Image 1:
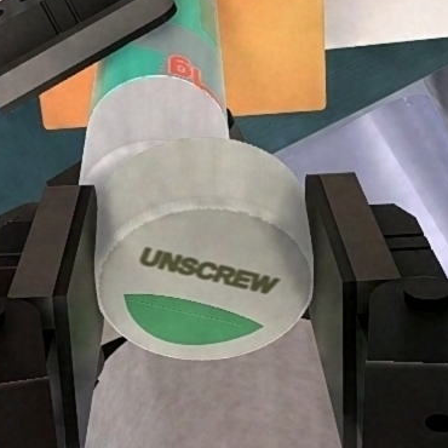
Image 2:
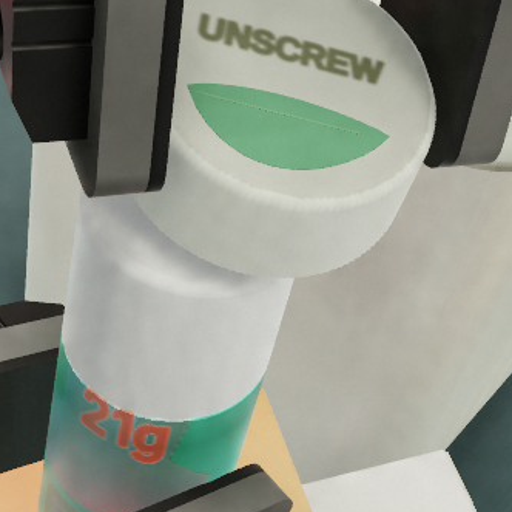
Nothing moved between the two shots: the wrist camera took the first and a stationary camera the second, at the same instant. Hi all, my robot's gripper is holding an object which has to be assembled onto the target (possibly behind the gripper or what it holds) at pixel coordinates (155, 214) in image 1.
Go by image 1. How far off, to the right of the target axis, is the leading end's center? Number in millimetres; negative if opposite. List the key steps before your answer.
Leading end at (202, 220), target at (155, 214)
Gap along the axis ≈ 5.0 mm
Pushed straight on, it lands at (201, 202)
Its miss has a component of 45.9 px right
Scale that way ≈ 6.57 px/mm
Offset = 45.9 / 6.57 = 7.0 mm
Answer: 7.0
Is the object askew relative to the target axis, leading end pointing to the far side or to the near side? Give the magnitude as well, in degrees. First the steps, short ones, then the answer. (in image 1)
Leading end at (202, 220)
10 mm back along its center line: (204, 268)
If it were straight, that would be at (203, 258)
The difference has a component of 10.3 px to the far side
At about 5.94 px/mm, that's 10.3 / 5.94 = 1.7 mm
Its tail end leans asin(1.7 / 10) = 10° that way, so its leading end points to the near side
Answer: near side, 10 degrees
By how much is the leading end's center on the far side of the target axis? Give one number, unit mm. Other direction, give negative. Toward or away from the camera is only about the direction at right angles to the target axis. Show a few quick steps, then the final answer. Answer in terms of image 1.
Image 1: leading end at (202, 220), target at (155, 214)
Image 2: leading end at (263, 152), target at (198, 202)
Let g be the gap along the axis, d the offset away from image 1's camera, and s the offset to the right in image 1
s ≈ 7.0 mm
In image 1 it looks 0.6 mm out along the axis: 0.53 g + 0.85 d - 0.03 s = 0.6
In image 2 it looks 6.7 mm out along the axis: 0.68 g - 0.68 d + 0.26 s = 6.7
Solving: g = 5.0 mm, d = -2.2 mm
Answer: -2.2
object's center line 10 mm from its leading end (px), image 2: (285, 99)
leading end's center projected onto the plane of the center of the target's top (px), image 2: (256, 184)
